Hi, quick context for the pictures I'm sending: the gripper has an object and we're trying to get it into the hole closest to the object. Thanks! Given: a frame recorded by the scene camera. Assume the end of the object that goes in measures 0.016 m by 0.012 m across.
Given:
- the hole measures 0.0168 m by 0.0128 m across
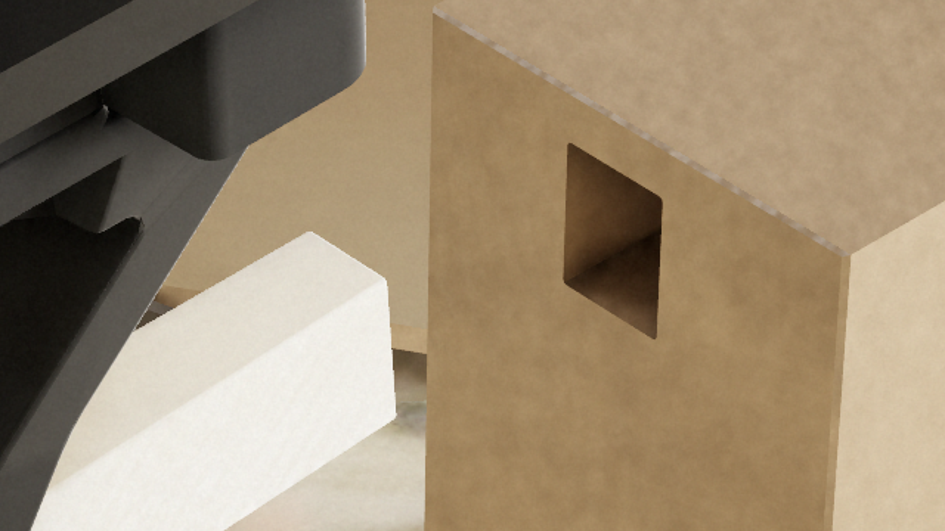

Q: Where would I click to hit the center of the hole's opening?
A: (612, 241)
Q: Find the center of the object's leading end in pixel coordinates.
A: (356, 322)
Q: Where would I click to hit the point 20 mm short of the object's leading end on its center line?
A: (195, 418)
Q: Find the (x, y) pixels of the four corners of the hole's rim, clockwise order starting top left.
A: (567, 140), (662, 198), (656, 341), (562, 283)
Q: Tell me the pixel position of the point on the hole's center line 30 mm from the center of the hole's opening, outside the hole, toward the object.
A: (381, 369)
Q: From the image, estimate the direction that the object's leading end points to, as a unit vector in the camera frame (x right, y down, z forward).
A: [0.69, -0.43, 0.59]
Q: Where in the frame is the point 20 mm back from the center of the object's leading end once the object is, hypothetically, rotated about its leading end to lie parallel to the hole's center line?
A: (192, 411)
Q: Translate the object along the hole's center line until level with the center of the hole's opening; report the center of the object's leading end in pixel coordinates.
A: (599, 190)
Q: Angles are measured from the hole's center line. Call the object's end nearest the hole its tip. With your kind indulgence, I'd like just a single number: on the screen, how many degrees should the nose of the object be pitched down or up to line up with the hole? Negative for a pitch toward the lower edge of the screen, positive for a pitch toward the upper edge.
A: -2°
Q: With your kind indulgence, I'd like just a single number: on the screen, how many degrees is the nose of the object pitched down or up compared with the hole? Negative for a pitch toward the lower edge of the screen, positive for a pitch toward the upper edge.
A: +2°
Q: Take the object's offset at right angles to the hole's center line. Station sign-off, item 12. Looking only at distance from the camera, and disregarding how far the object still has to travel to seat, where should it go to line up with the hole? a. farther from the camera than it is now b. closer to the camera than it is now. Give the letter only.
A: a
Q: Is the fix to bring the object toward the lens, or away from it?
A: Away from the lens, 2.2 mm.
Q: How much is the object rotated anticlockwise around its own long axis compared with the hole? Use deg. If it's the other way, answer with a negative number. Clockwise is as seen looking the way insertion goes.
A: 3
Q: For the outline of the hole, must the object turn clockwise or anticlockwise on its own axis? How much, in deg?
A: 3° clockwise
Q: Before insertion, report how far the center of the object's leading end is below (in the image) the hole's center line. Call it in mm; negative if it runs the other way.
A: -4.9
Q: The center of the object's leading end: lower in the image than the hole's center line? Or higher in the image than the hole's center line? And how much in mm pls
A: 4.9 mm higher
